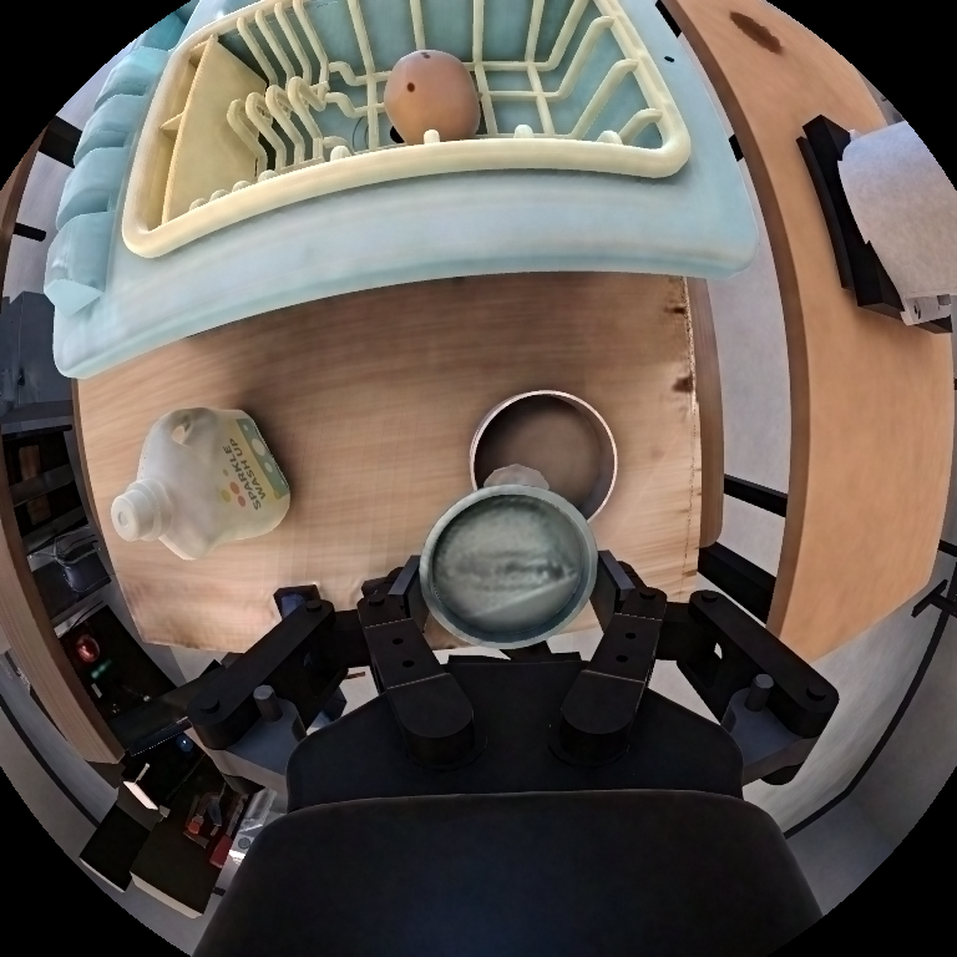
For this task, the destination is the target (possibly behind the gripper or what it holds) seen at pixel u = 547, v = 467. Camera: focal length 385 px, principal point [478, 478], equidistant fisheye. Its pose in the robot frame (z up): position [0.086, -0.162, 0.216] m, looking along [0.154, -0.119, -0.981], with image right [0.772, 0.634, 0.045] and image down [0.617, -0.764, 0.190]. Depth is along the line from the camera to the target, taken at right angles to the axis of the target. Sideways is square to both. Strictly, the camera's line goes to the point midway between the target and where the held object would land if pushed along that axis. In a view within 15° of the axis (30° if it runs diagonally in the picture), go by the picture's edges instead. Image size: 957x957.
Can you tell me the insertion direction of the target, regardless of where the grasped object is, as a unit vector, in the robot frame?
[0.00, 0.00, -1.00]
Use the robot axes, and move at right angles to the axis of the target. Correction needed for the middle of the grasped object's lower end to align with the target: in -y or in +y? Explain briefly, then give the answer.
Move right ≈ 32.8 mm, along [0.32, 0.95, 0.00]
Move away from the camera ≈ -20.2 mm, along [0.95, -0.32, 0.00]
y: 32.8 × 0.95 + -20.2 × -0.32 = 37.6 mm
Final answer: +y
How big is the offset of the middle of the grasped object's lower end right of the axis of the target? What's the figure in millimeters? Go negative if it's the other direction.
-32.8
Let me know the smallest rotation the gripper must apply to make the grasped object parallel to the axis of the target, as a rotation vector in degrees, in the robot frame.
[1, 0, 0]
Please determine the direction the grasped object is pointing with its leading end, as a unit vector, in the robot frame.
[0.01, -0.01, -1.00]
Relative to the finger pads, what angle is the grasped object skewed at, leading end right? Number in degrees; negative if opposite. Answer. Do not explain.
-6
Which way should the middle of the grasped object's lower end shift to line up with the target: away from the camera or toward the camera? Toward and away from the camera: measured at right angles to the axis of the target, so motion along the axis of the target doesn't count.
Toward
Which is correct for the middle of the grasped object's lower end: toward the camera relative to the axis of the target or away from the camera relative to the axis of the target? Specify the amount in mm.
Away, 20.2 mm
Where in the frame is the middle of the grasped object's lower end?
[508, 565]
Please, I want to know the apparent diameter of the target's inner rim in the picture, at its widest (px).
145 px
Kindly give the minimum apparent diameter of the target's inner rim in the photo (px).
138 px
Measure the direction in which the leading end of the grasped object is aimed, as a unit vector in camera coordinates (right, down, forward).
[-0.05, -0.18, 0.98]
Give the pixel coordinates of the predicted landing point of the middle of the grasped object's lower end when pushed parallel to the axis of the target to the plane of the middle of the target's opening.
[503, 548]
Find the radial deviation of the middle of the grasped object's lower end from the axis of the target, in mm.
38.5 mm
